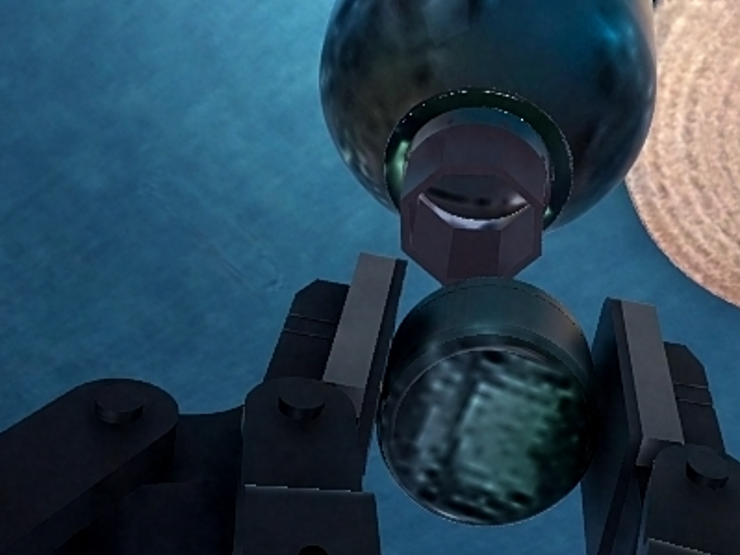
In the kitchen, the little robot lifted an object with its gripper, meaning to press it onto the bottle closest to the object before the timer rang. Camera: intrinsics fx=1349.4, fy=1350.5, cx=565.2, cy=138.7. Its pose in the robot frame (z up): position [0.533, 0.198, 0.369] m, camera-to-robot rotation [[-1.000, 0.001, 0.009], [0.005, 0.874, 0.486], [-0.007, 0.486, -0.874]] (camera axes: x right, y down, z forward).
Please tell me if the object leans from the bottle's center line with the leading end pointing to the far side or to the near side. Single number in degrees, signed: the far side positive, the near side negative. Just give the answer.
+13
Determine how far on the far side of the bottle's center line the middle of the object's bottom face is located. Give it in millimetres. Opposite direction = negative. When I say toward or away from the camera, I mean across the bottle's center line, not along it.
+5.7
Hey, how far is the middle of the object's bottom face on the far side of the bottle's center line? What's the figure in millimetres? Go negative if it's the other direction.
+5.7
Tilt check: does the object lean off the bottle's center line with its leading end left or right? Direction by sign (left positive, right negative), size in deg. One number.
+1
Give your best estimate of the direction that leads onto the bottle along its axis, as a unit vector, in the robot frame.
[0.00, 0.00, -1.00]
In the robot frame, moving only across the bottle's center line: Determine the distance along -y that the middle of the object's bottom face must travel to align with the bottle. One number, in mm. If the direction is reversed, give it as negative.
+6.2
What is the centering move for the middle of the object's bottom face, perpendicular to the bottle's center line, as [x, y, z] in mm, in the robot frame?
[4.1, -6.2, 0.0]
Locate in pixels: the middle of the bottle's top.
[472, 228]
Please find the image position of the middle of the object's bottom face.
[489, 370]
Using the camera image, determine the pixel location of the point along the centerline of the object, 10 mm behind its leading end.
[488, 403]
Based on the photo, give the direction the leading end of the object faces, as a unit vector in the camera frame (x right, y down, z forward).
[-0.04, -0.28, 0.96]
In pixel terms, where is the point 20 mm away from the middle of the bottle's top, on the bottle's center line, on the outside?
[462, 303]
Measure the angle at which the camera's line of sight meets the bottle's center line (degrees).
33
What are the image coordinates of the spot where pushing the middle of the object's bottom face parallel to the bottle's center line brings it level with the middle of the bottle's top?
[499, 261]
